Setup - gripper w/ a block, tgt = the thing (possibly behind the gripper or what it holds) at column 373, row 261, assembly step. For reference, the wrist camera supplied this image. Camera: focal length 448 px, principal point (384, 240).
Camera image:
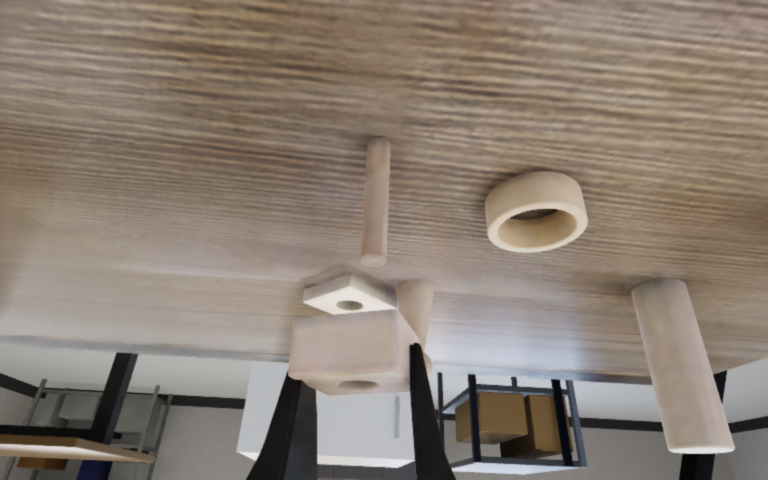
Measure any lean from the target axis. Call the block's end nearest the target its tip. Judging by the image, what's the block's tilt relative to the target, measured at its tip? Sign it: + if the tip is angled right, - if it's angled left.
-2°
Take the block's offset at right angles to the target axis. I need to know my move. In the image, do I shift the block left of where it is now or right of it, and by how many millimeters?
Right of it, 3 mm
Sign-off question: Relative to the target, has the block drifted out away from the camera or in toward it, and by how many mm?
In toward the camera, 3 mm
